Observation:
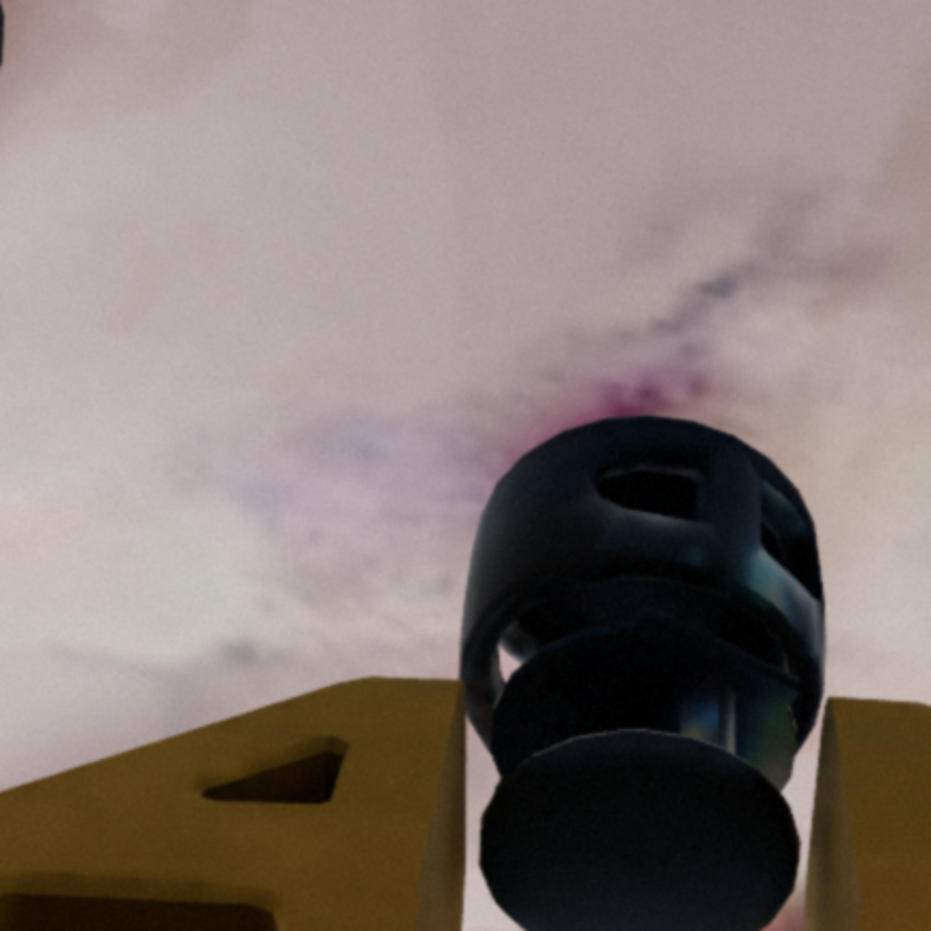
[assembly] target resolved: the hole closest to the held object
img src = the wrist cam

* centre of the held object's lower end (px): (643, 730)
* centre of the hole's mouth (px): (639, 696)
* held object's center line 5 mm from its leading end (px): (640, 819)
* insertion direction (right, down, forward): [0.05, -0.55, 0.83]
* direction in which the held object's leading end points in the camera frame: [0.04, -0.57, 0.82]
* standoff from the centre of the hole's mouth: 2 mm
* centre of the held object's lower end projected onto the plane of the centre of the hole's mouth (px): (645, 696)

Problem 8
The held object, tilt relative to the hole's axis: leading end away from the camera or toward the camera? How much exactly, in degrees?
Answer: toward, 1°
